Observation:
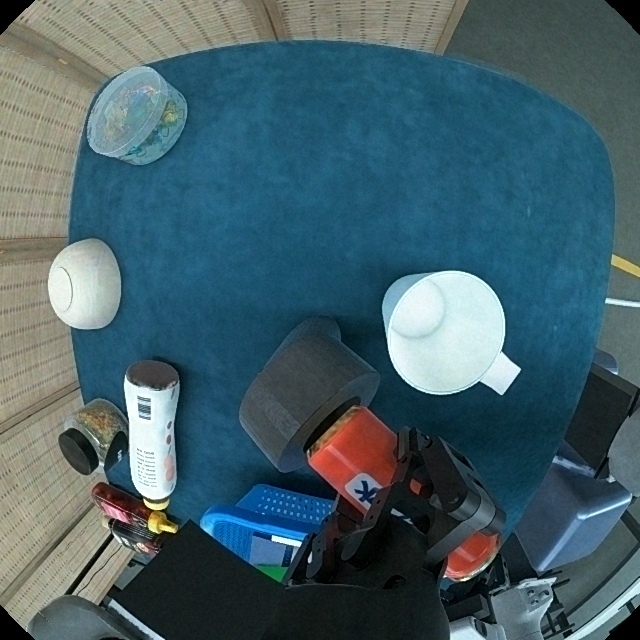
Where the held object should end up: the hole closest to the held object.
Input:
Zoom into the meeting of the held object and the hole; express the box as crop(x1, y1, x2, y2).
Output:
crop(220, 290, 570, 640)
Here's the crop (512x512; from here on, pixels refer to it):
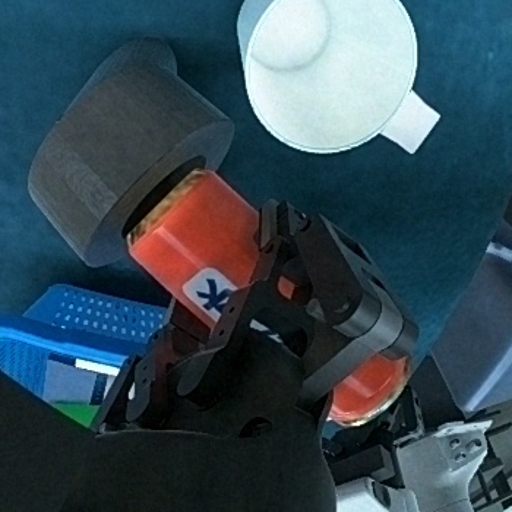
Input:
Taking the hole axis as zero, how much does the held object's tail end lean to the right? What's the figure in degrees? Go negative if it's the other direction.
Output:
0
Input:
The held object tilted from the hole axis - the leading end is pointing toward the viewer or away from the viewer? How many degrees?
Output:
13 degrees toward
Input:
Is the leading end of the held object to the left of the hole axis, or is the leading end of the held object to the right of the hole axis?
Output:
Left
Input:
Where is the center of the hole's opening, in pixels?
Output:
(165, 199)
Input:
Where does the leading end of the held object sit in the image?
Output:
(161, 203)
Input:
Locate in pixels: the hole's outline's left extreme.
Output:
(124, 238)
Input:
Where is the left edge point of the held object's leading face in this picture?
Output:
(125, 238)
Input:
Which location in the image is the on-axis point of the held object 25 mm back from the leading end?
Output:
(200, 239)
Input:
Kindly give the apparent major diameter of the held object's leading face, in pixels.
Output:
101
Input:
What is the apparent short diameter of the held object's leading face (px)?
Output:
3
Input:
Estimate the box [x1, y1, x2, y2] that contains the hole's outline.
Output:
[121, 155, 206, 239]
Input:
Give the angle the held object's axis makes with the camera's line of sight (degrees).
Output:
88
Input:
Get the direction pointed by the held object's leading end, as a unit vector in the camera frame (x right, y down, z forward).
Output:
[-0.70, -0.64, 0.30]
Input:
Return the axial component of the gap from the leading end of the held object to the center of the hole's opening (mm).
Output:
5.1
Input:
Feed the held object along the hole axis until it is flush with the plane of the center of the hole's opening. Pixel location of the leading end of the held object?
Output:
(154, 195)
